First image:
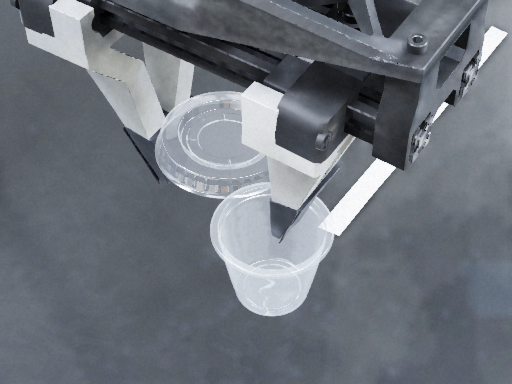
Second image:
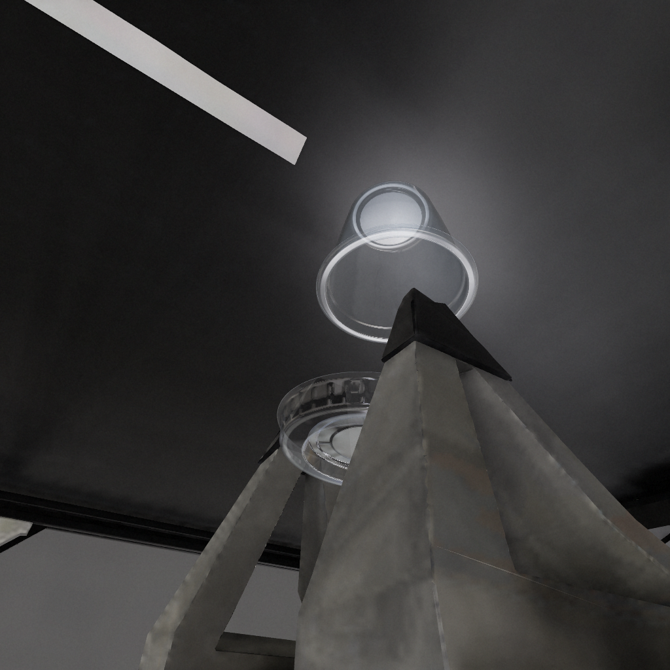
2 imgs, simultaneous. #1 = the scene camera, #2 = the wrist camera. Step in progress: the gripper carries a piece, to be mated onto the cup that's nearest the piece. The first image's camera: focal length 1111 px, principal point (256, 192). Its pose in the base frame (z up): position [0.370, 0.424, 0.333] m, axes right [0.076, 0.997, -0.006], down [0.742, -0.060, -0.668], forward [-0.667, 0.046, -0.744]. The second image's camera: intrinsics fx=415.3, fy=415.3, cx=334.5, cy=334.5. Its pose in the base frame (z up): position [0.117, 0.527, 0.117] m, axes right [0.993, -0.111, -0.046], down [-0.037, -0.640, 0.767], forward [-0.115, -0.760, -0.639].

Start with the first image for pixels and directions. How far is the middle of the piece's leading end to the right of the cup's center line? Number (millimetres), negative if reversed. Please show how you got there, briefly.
Leading end at (226, 149), cup at (272, 226)
Gap along the axis ≈ 31.9 mm
Pushed straight on, it lands at (228, 211)
Its miss has a component of 43.5 px to the left
Scale that way ≈ 2.84 px/mm
Offset = 43.5 / 2.84 = 15.3 mm
Final answer: -15.3

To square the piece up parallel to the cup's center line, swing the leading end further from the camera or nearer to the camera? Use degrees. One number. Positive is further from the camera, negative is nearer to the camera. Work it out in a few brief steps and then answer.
Leading end at (226, 149)
10 mm back along its center line: (226, 126)
If it were straight, that would be at (225, 127)
The difference has a component of 1.2 px further from the camera
At about 2.16 px/mm, that's 1.2 / 2.16 = 0.6 mm
Its back end leans asin(0.6 / 10) = 3° that way, so its leading end points nearer to the camera
Final answer: 3

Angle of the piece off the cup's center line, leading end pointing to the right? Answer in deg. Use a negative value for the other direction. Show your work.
Leading end at (226, 149)
10 mm back along its center line: (226, 126)
If it were straight, that would be at (225, 127)
The difference has a component of 1.1 px to the right
At about 3.07 px/mm, that's 1.1 / 3.07 = 0.4 mm
Its back end leans asin(0.4 / 10) = 2° that way, so its leading end points to the left
Final answer: -2

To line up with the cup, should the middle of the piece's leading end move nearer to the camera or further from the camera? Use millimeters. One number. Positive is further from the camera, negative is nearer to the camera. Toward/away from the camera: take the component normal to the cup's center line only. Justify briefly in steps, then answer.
The first image: leading end at (226, 149), cup at (272, 226)
The second image: leading end at (369, 428), cup at (395, 294)
Let g be the gap along the axis, d the offset away from the first image's camera, and s the offset to the right in the first image
s ≈ -15.3 mm
In the first image it looks 25.6 mm out along the axis: 0.64 g + 0.76 d + 0.02 s = 25.6
In the second image it looks -8.6 mm across the axis (right is positive): -0.99 d + 0.11 s = -8.6
Solving: g = 32.2 mm, d = 7.0 mm
Final answer: -7.0
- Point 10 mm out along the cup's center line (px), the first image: (272, 207)
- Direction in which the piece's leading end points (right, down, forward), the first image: [-0.03, 0.71, 0.70]
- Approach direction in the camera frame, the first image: [0.01, 0.67, 0.74]
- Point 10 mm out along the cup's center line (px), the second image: (397, 322)
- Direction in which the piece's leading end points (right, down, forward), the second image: [0.10, -0.74, 0.66]
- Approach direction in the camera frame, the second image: [0.05, -0.77, 0.64]
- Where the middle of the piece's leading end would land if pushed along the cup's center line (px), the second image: (369, 331)

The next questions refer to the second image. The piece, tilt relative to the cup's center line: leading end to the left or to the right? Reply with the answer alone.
Right

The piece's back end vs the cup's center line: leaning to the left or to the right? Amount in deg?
Left, 3°

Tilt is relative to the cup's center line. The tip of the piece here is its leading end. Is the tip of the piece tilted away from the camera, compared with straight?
Yes

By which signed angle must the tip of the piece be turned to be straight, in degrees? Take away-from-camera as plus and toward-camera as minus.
-2°
